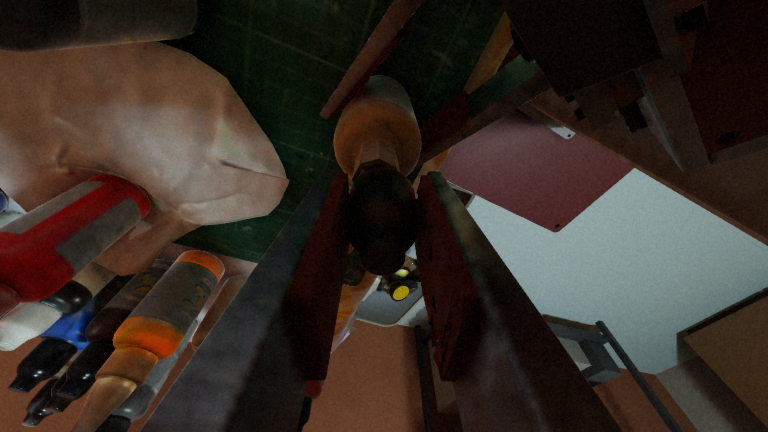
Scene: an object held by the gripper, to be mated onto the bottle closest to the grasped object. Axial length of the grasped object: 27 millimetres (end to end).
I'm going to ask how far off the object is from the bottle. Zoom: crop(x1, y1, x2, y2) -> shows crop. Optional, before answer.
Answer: crop(290, 130, 470, 310)
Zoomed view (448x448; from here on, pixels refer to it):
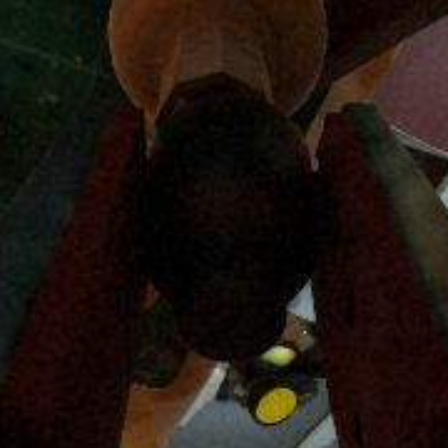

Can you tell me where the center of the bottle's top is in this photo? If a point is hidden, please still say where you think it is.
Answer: [215, 127]

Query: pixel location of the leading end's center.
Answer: [229, 167]

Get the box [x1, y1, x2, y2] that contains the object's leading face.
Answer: [148, 92, 310, 233]

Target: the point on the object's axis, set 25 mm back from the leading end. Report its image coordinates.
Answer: [228, 308]

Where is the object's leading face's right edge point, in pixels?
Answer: [310, 169]

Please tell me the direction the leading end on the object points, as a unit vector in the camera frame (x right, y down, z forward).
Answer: [0.00, -0.56, 0.83]

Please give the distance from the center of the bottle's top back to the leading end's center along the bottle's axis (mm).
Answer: 4.9 mm

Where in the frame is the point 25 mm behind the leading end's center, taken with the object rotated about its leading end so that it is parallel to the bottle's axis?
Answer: [229, 320]

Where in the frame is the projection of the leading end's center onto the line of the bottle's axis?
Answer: [215, 148]

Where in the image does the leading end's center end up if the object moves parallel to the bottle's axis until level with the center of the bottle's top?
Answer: [229, 146]

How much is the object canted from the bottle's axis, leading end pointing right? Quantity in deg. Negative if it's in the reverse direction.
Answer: 0

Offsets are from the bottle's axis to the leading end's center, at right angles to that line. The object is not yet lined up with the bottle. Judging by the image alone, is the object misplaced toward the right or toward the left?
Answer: Toward the right

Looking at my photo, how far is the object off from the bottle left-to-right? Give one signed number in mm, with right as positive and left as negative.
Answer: +1.7 mm

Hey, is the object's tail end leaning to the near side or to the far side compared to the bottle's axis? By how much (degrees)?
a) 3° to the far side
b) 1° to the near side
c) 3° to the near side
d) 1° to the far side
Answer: c

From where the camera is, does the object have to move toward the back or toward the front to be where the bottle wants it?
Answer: front

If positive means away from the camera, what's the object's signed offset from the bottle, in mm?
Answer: +2.6 mm
